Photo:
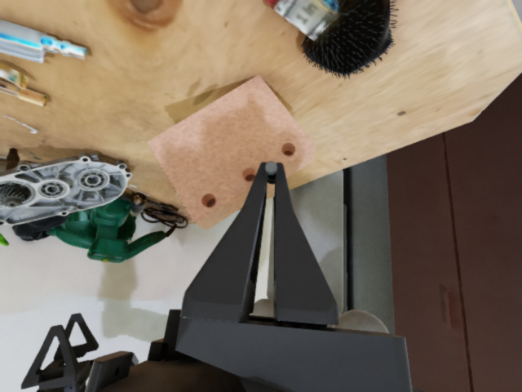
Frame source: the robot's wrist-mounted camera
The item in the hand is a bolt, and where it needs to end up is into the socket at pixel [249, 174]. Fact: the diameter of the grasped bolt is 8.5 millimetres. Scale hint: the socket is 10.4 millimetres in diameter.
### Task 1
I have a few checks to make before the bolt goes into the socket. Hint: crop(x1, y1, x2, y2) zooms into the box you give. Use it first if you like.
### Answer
crop(230, 120, 330, 220)
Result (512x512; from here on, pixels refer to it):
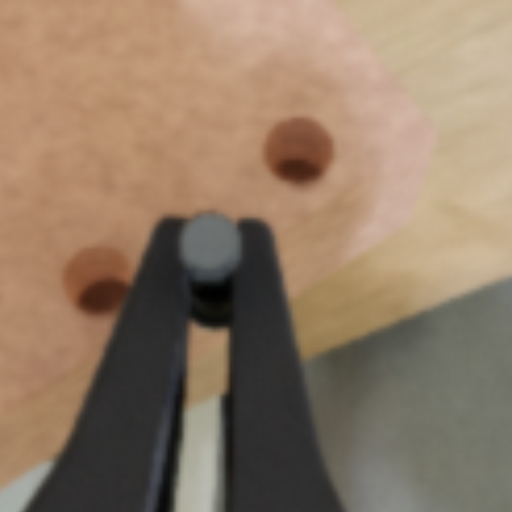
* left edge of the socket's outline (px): [62, 287]
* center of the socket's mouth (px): [98, 279]
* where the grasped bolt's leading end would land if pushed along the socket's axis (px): [219, 352]

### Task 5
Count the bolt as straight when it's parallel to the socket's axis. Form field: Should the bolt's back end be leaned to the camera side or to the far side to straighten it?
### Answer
The back end should be leaned 11° to the far side.

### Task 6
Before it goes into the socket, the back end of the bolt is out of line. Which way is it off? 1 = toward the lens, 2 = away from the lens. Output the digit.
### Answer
1
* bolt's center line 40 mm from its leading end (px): [209, 243]

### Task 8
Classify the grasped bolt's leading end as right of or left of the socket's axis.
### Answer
right

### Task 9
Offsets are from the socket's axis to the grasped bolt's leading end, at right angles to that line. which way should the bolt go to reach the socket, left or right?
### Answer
left

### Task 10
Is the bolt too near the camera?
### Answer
Yes

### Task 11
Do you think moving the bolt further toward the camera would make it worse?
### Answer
Yes
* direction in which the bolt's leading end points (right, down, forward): [0.06, 0.06, 1.00]
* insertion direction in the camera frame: [0.07, 0.26, 0.96]
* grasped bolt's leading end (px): [215, 297]
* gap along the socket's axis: 24 mm
